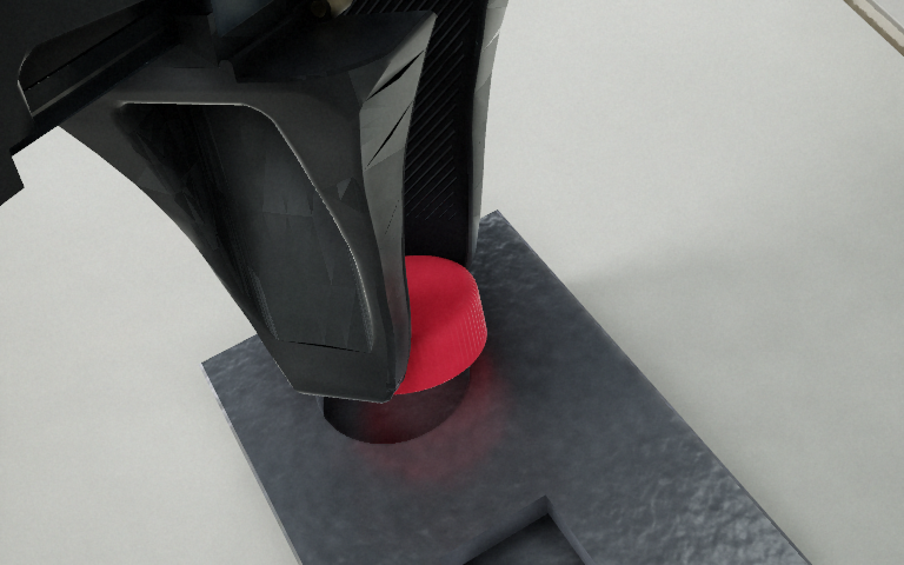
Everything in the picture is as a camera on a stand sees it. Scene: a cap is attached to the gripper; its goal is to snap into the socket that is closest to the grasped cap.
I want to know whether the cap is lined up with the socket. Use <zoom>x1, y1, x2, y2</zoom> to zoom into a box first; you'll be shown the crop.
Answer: <zoom>190, 185, 570, 565</zoom>
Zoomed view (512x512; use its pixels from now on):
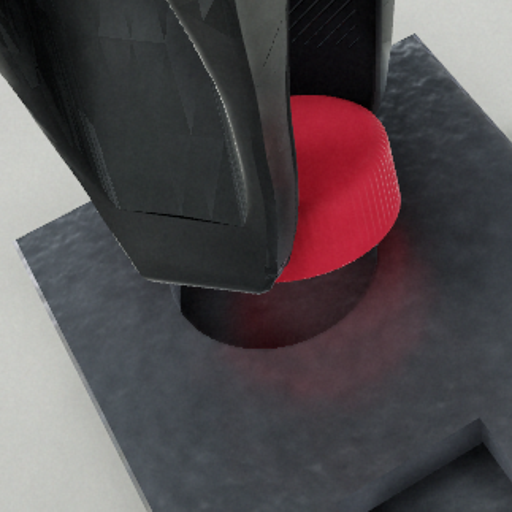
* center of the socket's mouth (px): (272, 256)
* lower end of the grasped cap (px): (296, 214)
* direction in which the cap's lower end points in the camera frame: [0.18, 0.82, 0.54]
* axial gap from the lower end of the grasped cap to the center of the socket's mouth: 6 mm
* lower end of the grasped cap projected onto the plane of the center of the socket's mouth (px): (303, 239)

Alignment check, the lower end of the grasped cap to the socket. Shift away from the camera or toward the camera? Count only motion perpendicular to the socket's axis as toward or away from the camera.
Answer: toward

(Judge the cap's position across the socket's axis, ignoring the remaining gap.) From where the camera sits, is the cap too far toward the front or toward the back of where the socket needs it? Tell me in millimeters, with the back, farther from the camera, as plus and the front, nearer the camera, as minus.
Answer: +1 mm

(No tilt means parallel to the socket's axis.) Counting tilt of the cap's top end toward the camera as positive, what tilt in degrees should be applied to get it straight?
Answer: 17°

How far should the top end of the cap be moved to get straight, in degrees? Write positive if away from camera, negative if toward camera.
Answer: -17°
